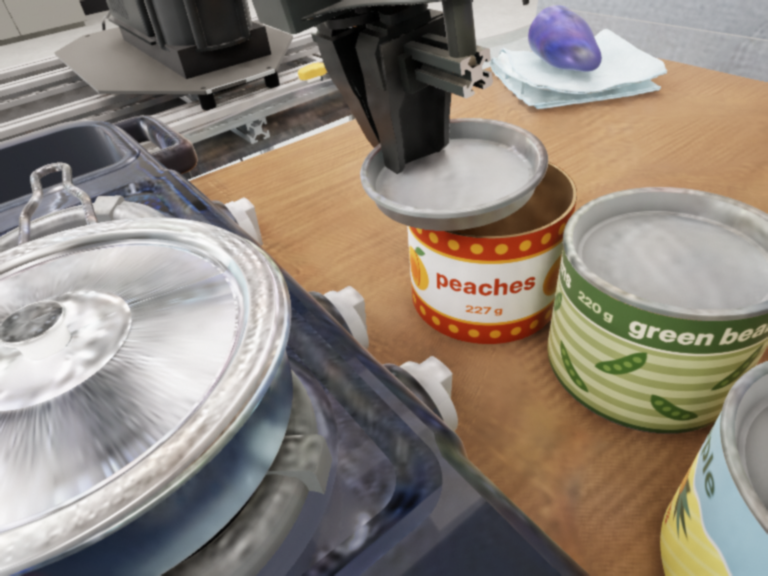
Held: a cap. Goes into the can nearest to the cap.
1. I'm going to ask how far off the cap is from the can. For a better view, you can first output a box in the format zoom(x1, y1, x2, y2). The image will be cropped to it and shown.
zoom(230, 0, 690, 460)
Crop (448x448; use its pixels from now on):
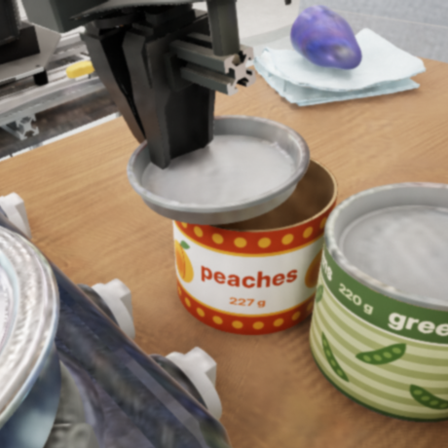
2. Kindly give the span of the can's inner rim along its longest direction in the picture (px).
160
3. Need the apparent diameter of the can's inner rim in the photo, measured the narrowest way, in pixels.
82
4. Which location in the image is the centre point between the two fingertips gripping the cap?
(173, 147)
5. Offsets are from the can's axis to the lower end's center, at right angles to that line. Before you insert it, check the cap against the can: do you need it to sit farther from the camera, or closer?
Farther
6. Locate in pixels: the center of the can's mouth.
(252, 185)
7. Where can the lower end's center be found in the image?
(217, 177)
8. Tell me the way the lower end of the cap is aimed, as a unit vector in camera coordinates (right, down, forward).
[0.15, 0.73, 0.66]
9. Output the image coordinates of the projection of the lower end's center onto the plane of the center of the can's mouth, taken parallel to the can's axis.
(217, 198)
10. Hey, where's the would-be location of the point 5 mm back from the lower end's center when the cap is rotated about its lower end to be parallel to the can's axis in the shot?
(217, 165)
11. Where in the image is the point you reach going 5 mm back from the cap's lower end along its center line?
(216, 165)
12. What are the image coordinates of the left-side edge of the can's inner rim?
(174, 185)
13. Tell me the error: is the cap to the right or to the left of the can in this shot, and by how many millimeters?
To the left, 13.7 millimeters
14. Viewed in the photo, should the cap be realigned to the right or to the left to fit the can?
Right
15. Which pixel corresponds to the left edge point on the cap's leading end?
(139, 181)
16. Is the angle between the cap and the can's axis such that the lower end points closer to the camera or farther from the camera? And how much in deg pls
2° farther
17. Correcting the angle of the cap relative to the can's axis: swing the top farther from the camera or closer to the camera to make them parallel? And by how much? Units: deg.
2° farther
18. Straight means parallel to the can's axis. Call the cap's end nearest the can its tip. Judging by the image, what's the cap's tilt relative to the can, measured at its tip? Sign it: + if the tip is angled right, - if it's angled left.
3°
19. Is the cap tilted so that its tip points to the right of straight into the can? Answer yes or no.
yes
